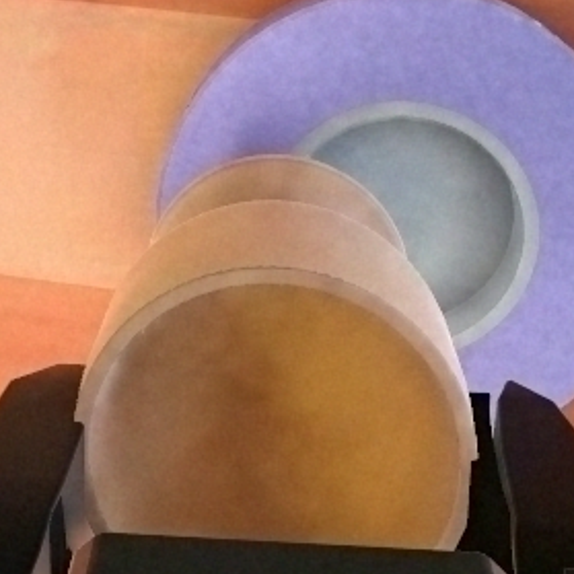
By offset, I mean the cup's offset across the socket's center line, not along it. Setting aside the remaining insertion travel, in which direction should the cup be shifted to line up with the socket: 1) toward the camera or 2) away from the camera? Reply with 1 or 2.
2
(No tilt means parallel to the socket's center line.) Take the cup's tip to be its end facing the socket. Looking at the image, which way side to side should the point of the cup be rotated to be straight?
Right
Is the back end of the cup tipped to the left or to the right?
right
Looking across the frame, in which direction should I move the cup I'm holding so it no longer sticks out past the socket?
To the right.
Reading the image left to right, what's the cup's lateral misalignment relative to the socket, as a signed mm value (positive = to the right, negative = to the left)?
-21 mm
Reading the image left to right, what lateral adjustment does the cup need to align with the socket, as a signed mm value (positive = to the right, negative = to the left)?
+21 mm
